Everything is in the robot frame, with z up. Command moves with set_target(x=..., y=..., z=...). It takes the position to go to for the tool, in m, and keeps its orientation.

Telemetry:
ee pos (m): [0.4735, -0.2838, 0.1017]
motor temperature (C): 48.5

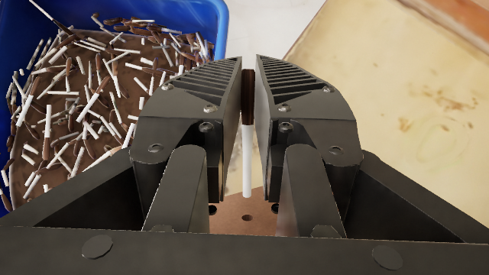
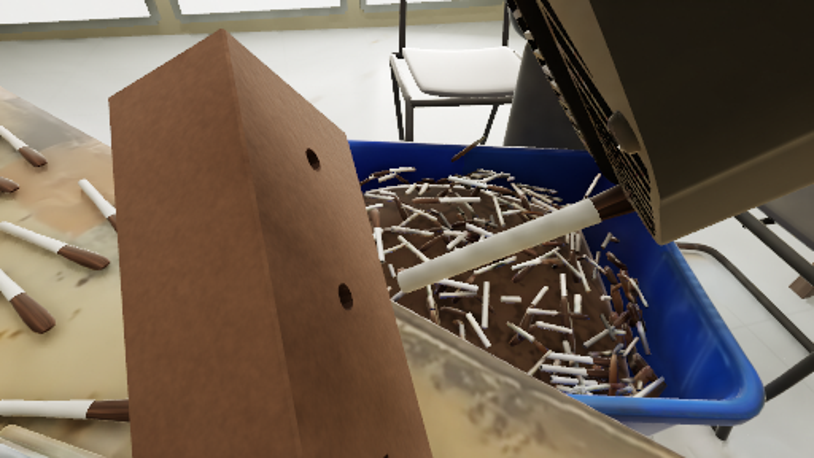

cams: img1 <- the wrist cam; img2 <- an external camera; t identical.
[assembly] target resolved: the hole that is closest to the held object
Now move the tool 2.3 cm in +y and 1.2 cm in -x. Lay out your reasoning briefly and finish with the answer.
Now at [0.4735, -0.2838, 0.1017]
Move by [-0.0120, 0.0230, 0.0000]
x: 0.4735 - 0.0120 = 0.4615
y: -0.2838 + 0.0230 = -0.2608
z: 0.1017 + 0.0000 = 0.1017
So: set_target(x=0.4615, y=-0.2608, z=0.1017)

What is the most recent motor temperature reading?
48.5 C
